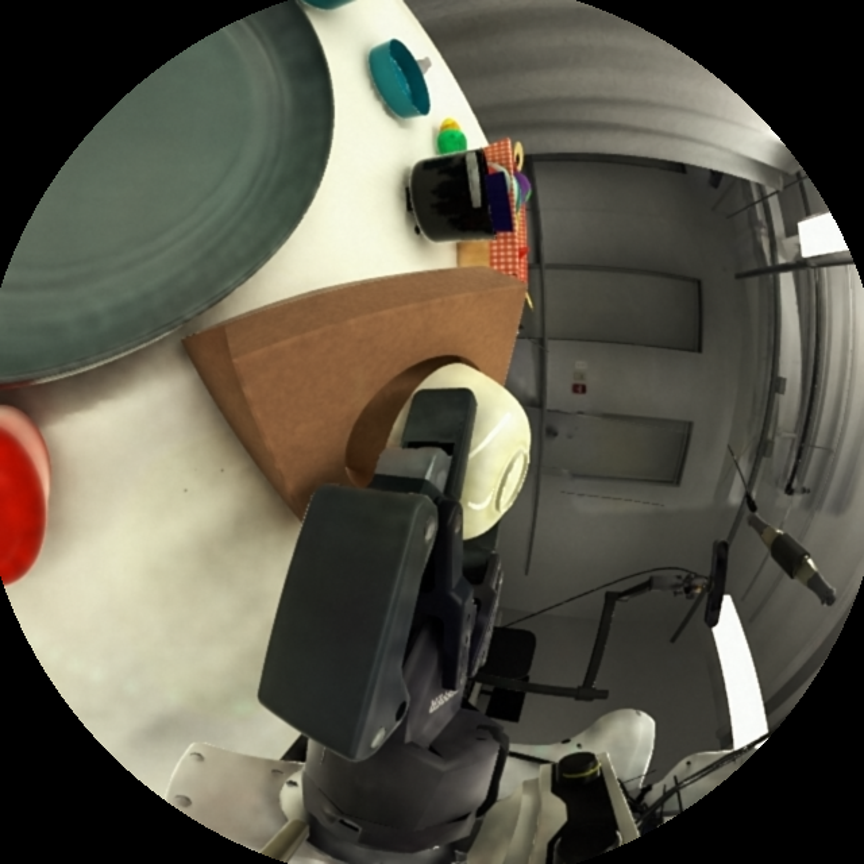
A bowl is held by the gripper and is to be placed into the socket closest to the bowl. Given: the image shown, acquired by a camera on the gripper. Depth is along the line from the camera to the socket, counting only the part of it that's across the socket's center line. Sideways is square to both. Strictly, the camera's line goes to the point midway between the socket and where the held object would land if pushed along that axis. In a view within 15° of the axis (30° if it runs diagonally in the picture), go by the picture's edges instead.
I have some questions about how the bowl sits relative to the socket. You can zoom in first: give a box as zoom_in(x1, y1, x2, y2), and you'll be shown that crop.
zoom_in(350, 280, 650, 580)
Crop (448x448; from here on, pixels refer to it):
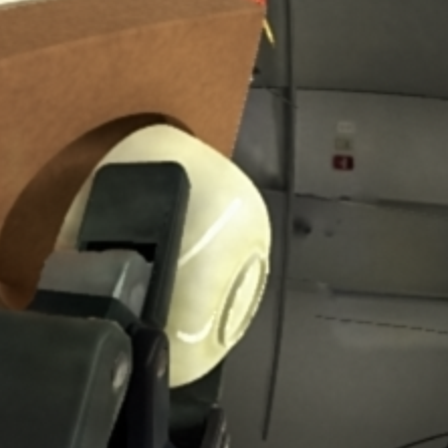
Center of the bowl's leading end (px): (136, 255)
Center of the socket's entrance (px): (108, 228)
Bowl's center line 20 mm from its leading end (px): (192, 278)
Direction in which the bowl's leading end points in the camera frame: [-0.80, -0.32, 0.51]
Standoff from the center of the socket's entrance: 14.7 mm
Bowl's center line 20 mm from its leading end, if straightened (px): (178, 298)
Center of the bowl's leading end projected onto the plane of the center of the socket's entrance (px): (109, 226)
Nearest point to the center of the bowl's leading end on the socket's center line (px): (136, 256)
